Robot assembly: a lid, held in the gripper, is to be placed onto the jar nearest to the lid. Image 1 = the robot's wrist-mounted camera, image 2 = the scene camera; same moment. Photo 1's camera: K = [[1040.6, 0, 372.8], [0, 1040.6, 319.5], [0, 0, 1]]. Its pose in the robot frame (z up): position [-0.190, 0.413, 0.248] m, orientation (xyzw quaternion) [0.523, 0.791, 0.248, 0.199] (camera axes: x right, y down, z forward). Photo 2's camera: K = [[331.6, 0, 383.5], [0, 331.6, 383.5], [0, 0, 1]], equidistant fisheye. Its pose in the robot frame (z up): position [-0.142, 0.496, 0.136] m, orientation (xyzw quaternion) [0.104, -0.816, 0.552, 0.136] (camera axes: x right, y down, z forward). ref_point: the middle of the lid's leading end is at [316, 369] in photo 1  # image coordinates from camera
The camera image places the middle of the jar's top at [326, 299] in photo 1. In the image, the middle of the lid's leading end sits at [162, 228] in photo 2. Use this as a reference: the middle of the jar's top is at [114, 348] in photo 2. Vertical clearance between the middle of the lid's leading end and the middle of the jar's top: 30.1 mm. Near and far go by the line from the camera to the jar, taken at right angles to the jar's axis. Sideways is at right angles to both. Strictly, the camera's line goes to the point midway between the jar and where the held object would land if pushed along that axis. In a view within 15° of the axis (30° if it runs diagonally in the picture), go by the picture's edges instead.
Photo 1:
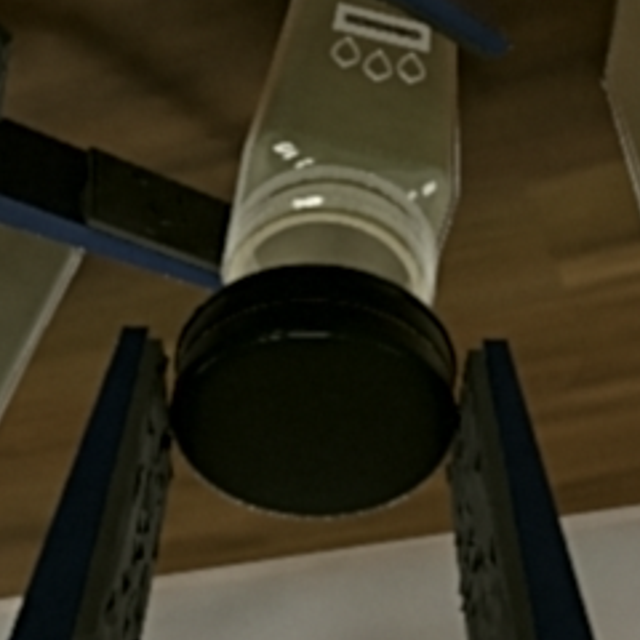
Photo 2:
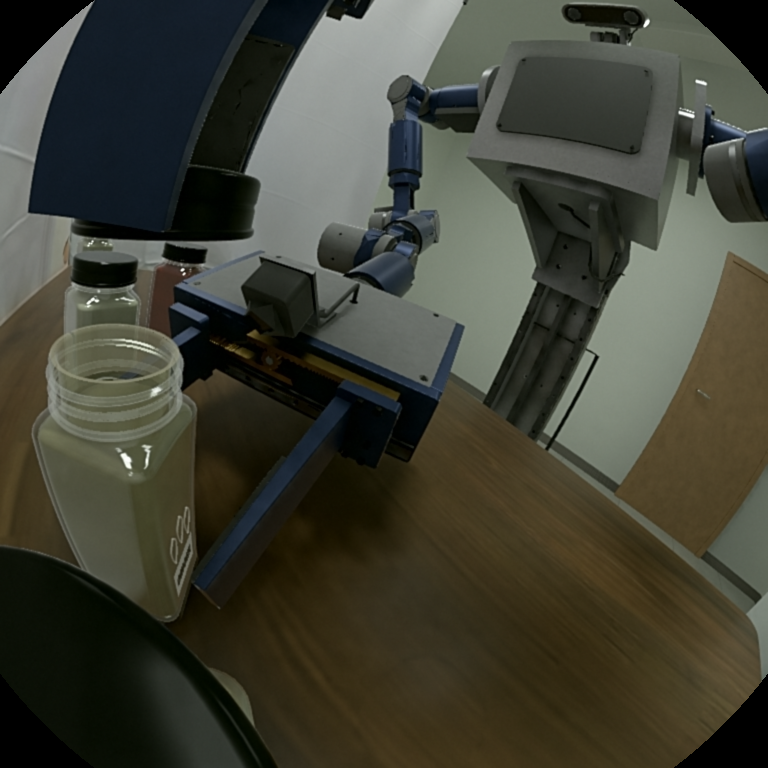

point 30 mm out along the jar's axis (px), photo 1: [308, 414]
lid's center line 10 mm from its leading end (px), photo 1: [313, 420]
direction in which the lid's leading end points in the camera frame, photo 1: [0.00, -0.67, 0.74]
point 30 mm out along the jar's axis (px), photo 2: [129, 222]
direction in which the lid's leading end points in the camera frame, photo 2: [-0.27, 0.86, 0.44]
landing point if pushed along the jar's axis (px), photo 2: [144, 356]
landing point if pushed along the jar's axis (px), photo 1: [333, 257]
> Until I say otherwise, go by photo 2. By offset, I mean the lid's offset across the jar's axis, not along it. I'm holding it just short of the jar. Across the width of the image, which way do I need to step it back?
To the left.
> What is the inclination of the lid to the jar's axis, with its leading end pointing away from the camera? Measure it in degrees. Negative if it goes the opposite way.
1
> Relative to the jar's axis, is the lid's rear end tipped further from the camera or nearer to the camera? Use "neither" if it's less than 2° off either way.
neither
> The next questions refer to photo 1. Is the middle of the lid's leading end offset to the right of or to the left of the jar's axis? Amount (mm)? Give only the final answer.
0.2 mm right
